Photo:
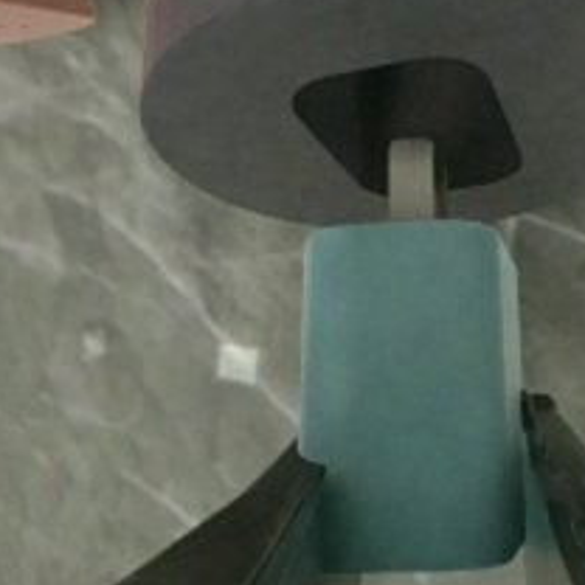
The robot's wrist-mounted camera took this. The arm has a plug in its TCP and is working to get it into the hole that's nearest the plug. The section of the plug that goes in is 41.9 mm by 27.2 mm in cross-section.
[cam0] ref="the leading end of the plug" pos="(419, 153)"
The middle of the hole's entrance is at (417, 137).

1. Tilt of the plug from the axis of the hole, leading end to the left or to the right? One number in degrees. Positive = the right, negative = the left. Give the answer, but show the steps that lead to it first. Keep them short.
Leading end at (419, 153)
50 mm back along its center line: (422, 487)
If it were straight, that would be at (441, 485)
The difference has a component of 19.6 px to the left
At about 7.23 px/mm, that's 19.6 / 7.23 = 2.7 mm
Its tail end leans asin(2.7 / 50) = 3° that way, so its leading end points to the right
Answer: +3
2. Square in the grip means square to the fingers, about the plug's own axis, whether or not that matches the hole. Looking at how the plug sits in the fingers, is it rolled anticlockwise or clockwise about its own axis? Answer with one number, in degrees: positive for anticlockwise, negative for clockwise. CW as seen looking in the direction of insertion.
+9
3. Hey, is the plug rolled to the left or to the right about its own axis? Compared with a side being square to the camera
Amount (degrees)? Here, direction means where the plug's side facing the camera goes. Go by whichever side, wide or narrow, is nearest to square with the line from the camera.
11° left
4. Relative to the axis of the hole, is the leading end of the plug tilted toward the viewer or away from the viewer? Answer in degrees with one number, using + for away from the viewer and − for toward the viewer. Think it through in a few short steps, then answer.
If it were straight, the plug would be seen about 64° from end-on
It's seen about 72° from end-on
Its tail end leans 72 - 64 = 8° away from the viewer, so its leading end points toward the viewer
Answer: -8
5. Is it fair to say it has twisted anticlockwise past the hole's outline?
No
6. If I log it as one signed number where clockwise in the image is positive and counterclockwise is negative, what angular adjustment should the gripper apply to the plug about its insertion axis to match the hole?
-5°
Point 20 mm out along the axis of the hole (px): (425, 257)
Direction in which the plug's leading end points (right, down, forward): [-0.02, -0.97, 0.23]
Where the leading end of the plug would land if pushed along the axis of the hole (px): (418, 137)
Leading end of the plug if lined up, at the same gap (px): (418, 153)
